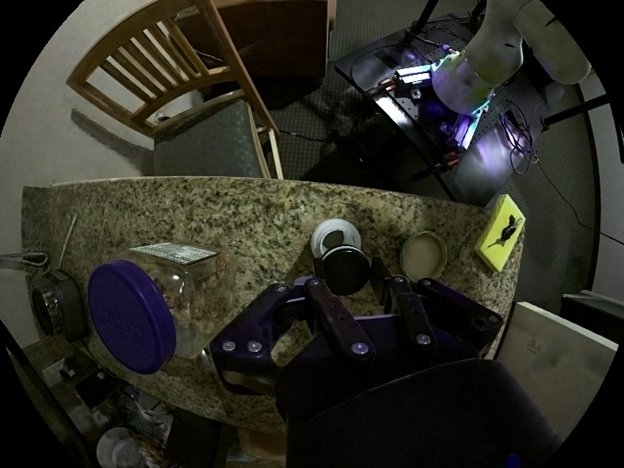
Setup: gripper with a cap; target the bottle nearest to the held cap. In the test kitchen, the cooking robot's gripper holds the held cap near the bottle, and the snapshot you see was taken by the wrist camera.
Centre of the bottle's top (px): [338, 246]
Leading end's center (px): [342, 266]
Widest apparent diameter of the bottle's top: 36 px
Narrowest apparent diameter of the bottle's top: 35 px
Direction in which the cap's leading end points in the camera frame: [-0.06, -0.29, 0.96]
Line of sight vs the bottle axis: 8°
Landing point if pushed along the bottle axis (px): [340, 262]
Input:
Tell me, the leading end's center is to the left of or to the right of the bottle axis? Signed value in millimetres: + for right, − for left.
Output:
+2.3
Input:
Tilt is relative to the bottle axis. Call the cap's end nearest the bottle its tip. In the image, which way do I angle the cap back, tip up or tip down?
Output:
Tip down
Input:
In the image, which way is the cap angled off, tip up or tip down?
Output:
Tip up
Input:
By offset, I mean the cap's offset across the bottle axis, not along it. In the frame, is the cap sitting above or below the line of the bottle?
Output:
Below
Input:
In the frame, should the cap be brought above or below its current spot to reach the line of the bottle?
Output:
Above
